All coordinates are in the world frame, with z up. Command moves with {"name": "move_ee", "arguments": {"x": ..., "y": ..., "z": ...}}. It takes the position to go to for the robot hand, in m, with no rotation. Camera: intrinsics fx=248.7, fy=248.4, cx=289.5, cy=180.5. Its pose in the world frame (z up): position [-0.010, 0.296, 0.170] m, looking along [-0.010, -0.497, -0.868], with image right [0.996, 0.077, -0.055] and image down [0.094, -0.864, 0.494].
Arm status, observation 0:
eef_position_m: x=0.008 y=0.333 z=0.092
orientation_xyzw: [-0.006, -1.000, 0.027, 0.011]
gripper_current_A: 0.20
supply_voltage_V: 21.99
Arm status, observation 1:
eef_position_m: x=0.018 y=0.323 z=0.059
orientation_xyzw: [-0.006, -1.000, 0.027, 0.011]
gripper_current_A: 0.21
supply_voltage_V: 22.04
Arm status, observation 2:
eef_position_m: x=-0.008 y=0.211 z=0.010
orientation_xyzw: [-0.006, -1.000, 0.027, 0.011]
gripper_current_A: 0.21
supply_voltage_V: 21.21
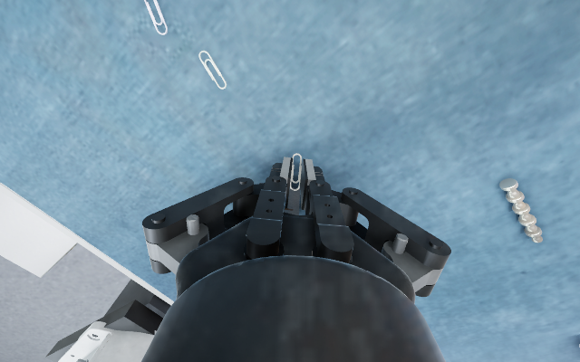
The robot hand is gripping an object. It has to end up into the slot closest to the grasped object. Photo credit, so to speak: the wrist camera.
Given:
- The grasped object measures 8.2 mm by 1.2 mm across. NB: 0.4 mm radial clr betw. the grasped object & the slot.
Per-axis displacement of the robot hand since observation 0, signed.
x=-0.016 y=-0.122 z=-0.082

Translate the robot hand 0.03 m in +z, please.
{"name": "move_ee", "arguments": {"x": -0.008, "y": 0.211, "z": 0.040}}
